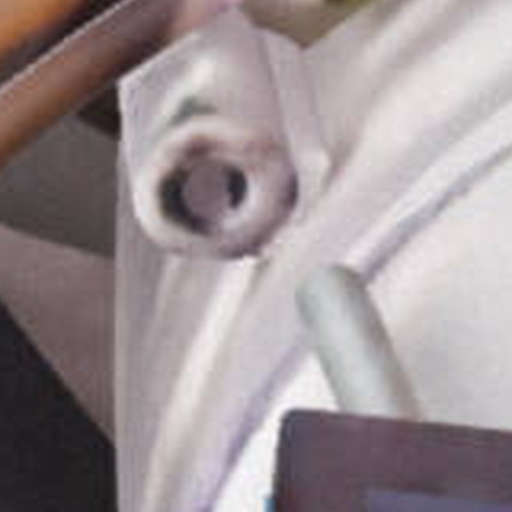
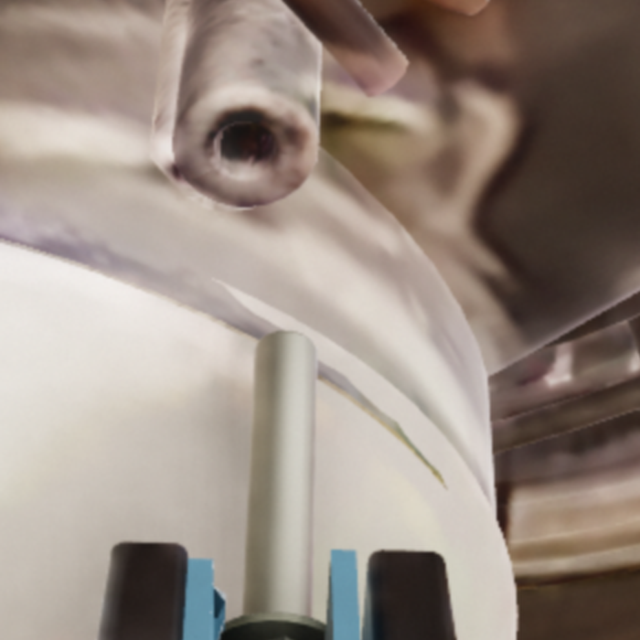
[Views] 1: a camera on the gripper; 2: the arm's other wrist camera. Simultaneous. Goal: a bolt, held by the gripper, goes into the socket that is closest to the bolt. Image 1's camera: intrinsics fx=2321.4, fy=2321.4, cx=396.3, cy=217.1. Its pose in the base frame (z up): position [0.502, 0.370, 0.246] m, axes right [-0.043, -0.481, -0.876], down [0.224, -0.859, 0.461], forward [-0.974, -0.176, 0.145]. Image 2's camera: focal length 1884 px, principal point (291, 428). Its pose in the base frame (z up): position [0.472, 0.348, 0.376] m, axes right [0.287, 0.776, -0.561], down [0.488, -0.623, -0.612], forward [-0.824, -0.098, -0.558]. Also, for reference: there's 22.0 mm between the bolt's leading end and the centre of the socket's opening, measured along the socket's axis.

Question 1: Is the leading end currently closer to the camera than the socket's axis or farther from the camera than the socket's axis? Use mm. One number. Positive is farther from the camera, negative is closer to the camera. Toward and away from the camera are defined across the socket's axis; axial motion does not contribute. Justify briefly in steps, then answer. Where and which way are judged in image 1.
Image 1: leading end at (328, 290), socket at (216, 196)
Image 2: leading end at (286, 347), socket at (244, 150)
Let g be the gap along the axis, d the offset away from image 1's camera, and s the offset to the right in image 1
s ≈ 7.8 mm
In image 1 it looks 8.9 mm out along the axis: 0.55 g + 0.84 d - 0.03 s = 8.9
In image 2 it looks 5.9 mm across the axis (right is positive): -0.94 d + 0.34 s = 5.9
Solving: g = 21.9 mm, d = -3.5 mm
Answer: -3.5
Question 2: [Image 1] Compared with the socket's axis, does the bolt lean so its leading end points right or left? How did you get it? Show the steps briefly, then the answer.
Leading end at (328, 290)
10 mm back along its center line: (359, 361)
If it were straight, that would be at (344, 364)
The difference has a component of 15.3 px right
At about 12.9 px/mm, that's 15.3 / 12.9 = 1.2 mm
Its tail end leans asin(1.2 / 10) = 7° that way, so its leading end points left
Answer: Left
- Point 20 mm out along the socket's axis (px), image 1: (237, 328)
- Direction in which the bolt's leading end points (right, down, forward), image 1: [-0.27, -0.53, 0.81]
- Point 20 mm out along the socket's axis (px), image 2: (231, 277)
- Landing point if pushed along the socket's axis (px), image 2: (296, 206)
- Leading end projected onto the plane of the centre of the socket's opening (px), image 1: (296, 148)
